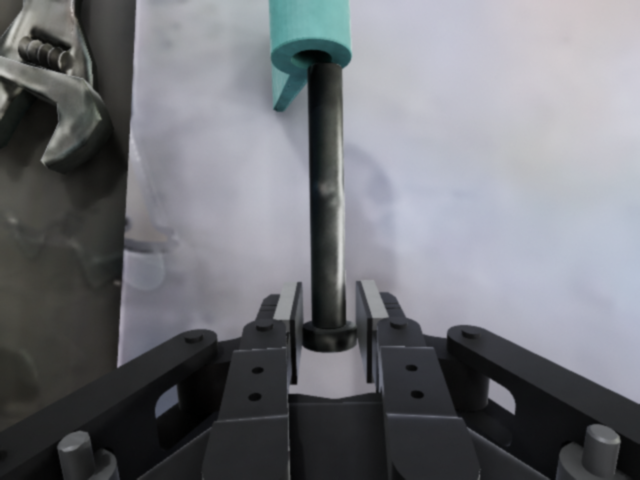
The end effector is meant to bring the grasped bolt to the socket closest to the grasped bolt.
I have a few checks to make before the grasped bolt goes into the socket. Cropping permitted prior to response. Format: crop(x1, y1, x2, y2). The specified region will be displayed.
crop(250, 40, 420, 210)
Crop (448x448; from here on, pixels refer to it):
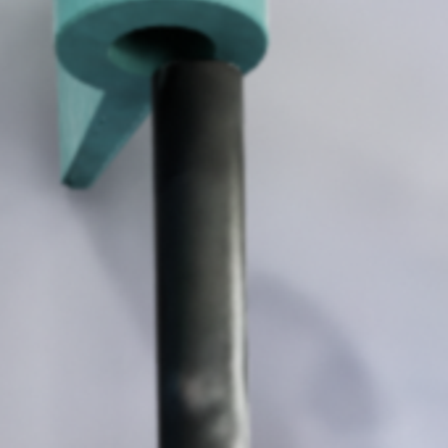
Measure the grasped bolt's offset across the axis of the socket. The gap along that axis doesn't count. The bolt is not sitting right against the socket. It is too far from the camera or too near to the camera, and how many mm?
Too far from the camera, by 3.9 mm.
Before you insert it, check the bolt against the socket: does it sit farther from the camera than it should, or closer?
Farther
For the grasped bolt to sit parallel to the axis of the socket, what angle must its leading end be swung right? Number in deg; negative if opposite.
-1
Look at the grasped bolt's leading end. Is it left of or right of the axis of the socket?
right
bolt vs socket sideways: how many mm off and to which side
4.8 mm, right
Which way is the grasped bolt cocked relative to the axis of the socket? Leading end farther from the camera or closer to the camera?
closer
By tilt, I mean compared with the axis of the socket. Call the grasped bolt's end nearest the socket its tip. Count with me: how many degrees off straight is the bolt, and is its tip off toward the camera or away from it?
4 degrees, toward the camera.
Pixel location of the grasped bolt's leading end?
(197, 74)
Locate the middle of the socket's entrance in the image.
(162, 52)
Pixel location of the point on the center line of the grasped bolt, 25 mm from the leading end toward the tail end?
(200, 250)
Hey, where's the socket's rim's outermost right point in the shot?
(216, 49)
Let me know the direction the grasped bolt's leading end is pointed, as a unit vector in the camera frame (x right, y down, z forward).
[-0.02, -1.00, -0.05]
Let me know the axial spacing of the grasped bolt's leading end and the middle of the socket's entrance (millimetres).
1.6
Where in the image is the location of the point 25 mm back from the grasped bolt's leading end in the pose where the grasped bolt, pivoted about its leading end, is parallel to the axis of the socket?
(204, 247)
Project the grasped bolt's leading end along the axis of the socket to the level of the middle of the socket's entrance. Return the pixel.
(196, 63)
